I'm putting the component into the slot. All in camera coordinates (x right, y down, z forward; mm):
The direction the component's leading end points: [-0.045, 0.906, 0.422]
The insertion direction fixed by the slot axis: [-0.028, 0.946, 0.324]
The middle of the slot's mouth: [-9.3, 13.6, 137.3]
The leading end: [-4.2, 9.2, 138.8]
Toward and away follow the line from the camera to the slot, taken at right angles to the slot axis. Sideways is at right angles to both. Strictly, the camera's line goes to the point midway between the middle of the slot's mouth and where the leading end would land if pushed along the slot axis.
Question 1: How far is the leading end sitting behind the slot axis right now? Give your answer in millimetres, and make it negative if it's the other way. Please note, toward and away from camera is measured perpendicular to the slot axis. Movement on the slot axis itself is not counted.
2.7
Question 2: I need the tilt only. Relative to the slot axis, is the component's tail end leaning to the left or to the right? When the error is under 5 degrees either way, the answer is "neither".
neither
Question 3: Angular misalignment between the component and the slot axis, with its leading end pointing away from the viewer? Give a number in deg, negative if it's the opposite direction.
6
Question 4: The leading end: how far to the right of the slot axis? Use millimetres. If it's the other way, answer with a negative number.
5.1
